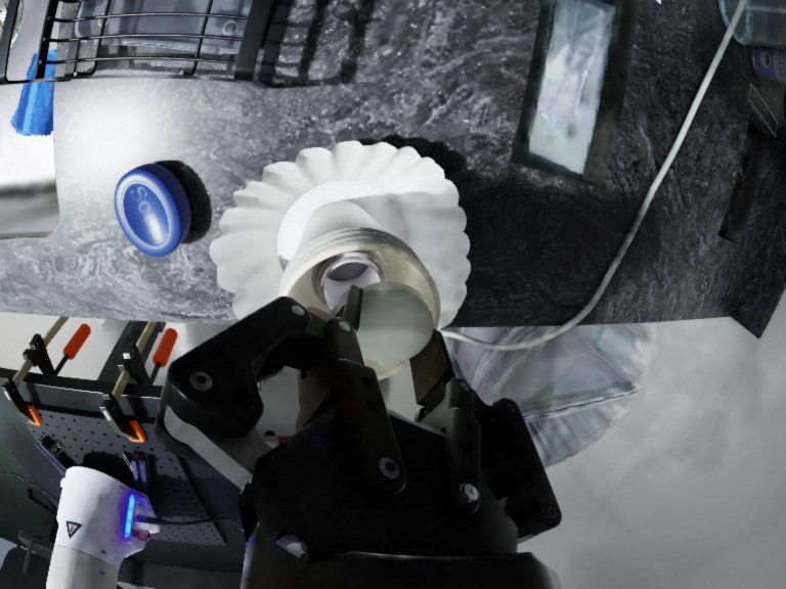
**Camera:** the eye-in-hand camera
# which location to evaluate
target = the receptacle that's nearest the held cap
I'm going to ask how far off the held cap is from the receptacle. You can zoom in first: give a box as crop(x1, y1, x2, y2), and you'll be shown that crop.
crop(230, 70, 570, 410)
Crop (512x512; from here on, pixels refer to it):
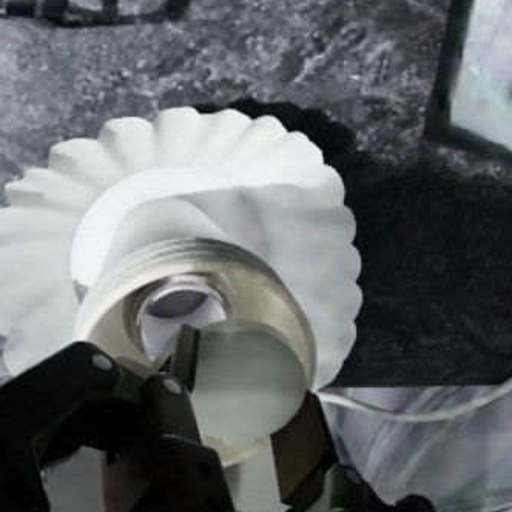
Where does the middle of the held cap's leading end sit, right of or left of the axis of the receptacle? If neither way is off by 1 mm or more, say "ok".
right
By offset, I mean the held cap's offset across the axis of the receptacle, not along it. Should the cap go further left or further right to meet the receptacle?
left
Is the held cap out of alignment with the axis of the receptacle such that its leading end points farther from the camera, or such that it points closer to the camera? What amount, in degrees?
farther, 3°
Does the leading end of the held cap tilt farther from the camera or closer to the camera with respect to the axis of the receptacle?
farther
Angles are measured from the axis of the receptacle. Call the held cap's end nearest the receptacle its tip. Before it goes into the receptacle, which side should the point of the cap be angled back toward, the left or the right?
It should be angled back toward the left.
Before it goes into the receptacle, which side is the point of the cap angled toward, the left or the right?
It's angled toward the right.
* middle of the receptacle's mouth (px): (196, 381)
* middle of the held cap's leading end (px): (238, 376)
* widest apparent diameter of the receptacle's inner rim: 232 px
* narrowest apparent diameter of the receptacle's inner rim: 191 px
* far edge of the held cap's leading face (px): (252, 426)
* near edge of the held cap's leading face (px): (221, 319)
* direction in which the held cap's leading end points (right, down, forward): [-0.02, -0.50, 0.87]
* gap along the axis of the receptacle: 7 mm
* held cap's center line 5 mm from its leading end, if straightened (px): (241, 385)
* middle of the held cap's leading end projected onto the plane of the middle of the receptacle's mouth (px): (233, 365)
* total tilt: 12°
